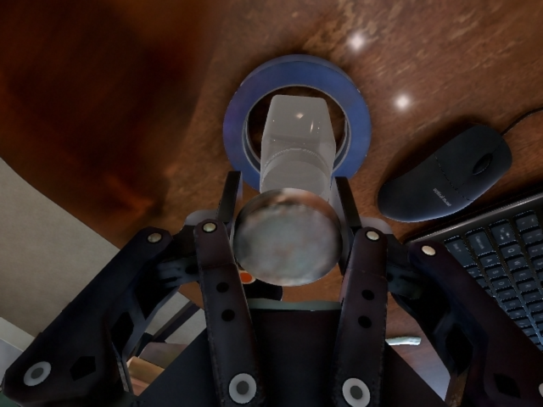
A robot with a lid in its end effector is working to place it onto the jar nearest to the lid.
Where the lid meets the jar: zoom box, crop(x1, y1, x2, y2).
crop(150, 110, 350, 310)
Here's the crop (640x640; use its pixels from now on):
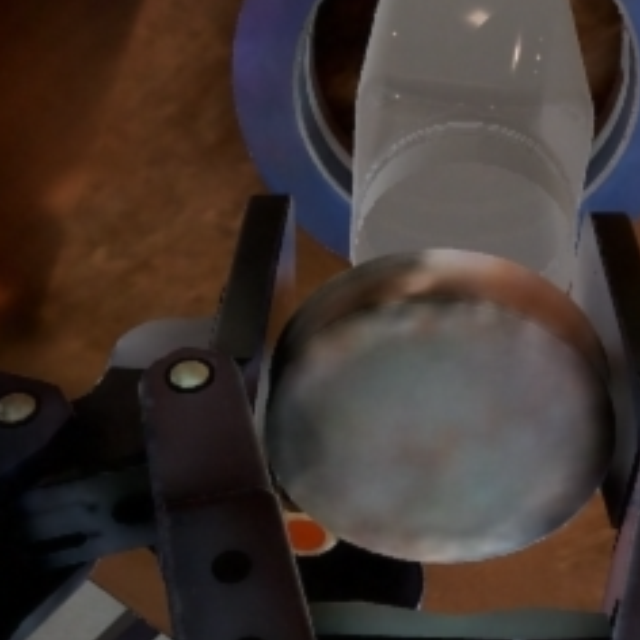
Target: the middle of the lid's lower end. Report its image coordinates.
(438, 391)
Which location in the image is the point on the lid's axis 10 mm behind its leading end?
(437, 442)
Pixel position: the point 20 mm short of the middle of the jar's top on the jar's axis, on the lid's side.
(463, 334)
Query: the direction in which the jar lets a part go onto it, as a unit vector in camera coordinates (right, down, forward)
[0.07, -0.57, 0.82]
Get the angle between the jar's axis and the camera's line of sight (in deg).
32.5°
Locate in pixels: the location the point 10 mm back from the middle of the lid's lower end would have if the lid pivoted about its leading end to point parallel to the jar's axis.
(435, 443)
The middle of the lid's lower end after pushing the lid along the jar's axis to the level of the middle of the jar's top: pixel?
(445, 248)
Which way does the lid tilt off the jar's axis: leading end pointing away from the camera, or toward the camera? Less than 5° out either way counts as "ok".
ok
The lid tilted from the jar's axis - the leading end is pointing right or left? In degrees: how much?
left, 0.9°
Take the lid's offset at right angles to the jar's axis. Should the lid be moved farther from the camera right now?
Yes
